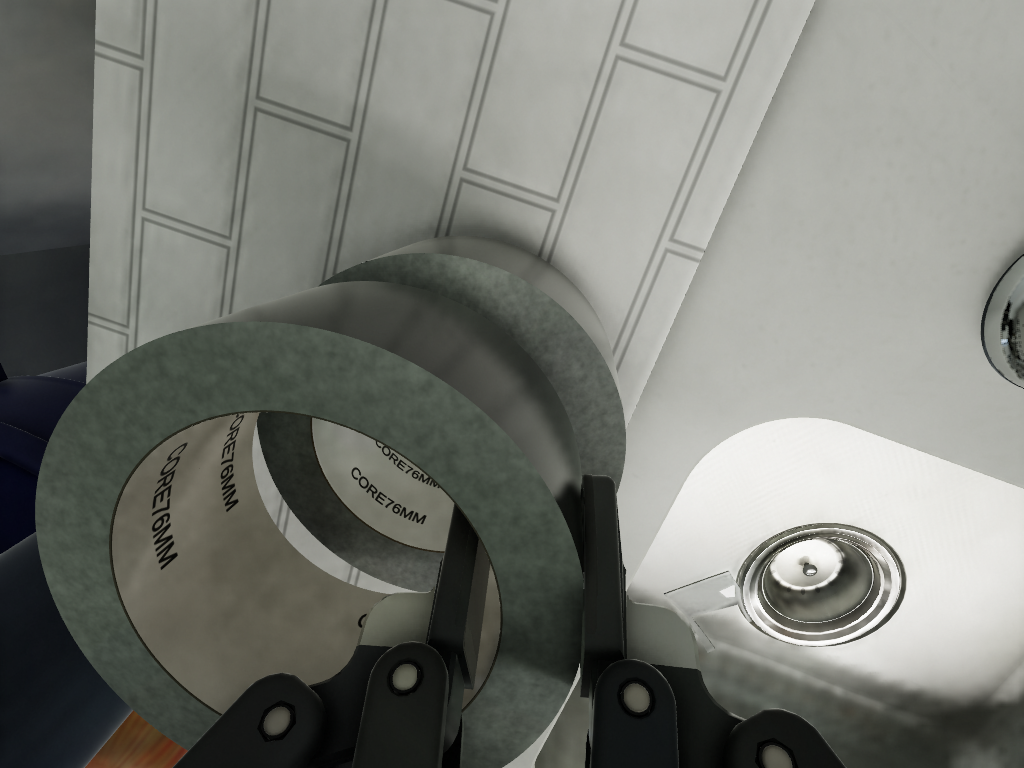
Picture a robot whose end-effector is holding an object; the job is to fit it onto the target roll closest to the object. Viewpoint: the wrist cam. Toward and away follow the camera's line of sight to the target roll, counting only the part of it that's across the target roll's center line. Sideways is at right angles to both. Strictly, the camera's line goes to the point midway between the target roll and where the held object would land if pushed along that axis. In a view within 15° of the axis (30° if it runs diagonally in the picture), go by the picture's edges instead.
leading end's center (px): (386, 478)
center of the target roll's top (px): (435, 444)
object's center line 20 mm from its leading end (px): (359, 518)
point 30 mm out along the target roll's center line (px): (405, 498)
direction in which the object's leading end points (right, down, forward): [0.11, -0.31, 0.94]
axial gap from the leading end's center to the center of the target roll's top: 16.4 mm
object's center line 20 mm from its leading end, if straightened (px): (359, 520)
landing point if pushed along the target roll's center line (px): (403, 451)
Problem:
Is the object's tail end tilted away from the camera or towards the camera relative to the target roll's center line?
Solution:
towards
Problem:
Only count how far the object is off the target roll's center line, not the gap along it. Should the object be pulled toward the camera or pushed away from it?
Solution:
pulled
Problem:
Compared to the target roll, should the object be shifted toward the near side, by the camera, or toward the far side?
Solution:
Toward the near side, 7.6 mm.
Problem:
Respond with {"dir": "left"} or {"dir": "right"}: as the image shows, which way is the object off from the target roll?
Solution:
{"dir": "left"}
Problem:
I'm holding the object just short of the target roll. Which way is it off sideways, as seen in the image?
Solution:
Left.
